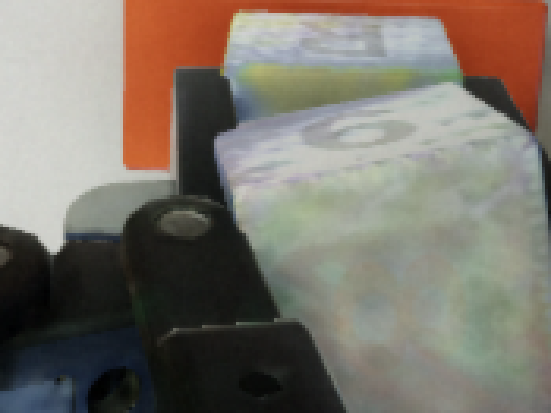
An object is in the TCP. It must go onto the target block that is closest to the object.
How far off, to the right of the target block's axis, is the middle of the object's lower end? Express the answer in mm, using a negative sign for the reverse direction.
1.0

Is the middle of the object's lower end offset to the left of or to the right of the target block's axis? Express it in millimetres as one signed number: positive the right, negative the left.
1.0

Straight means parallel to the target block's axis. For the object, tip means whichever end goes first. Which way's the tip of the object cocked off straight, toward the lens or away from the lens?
Away

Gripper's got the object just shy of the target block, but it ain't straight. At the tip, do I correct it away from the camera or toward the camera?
Toward

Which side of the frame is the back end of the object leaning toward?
Right

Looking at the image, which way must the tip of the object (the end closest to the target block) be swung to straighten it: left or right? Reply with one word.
right

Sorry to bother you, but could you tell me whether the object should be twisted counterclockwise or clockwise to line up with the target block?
Clockwise

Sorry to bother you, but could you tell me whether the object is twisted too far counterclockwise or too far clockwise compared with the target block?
Counterclockwise

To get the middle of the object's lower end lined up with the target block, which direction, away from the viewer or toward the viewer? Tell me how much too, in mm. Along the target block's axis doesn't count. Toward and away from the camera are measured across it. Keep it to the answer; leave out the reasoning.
1.8 mm toward

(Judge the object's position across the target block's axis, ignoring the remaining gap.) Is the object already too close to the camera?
No

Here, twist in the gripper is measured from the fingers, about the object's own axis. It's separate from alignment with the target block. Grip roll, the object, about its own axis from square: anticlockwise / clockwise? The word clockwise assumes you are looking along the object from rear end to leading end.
anticlockwise

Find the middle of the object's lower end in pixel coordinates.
(350, 224)

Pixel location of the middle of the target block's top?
(338, 182)

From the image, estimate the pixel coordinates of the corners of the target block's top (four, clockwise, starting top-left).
(221, 64), (466, 72), (451, 297), (216, 286)

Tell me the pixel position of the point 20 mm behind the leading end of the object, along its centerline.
(385, 279)

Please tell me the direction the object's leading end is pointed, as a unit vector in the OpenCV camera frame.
[-0.04, -0.14, 0.99]

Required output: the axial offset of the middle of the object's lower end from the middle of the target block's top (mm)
9.2

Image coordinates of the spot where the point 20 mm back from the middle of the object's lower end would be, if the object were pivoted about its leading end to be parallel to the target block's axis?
(358, 298)

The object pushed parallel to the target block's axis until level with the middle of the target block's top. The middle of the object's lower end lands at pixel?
(347, 195)
